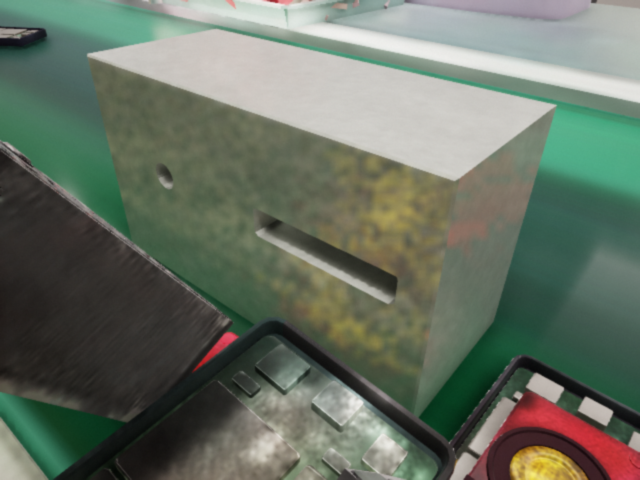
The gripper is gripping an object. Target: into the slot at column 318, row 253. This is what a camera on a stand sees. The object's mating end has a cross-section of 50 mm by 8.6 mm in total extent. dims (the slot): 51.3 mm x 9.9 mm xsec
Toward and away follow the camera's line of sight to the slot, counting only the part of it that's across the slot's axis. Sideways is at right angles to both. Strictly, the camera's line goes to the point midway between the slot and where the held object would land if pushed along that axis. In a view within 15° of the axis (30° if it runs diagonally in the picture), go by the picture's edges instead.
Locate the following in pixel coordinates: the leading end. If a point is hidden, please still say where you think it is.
[357, 383]
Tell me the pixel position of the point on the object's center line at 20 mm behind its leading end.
[292, 451]
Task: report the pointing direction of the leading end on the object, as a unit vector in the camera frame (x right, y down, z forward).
[0.65, -0.47, 0.60]
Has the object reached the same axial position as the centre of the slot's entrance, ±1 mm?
no
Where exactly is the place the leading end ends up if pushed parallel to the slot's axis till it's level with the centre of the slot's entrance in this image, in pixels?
[422, 316]
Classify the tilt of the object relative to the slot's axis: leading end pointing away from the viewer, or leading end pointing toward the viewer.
toward
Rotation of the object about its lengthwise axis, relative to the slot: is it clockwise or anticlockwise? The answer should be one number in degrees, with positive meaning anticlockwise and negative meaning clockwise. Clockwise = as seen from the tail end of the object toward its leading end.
-6
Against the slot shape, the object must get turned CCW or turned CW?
CCW
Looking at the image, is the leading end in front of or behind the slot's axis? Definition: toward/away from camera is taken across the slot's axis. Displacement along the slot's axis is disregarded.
in front
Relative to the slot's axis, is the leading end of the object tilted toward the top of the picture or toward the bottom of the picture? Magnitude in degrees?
up, 1°
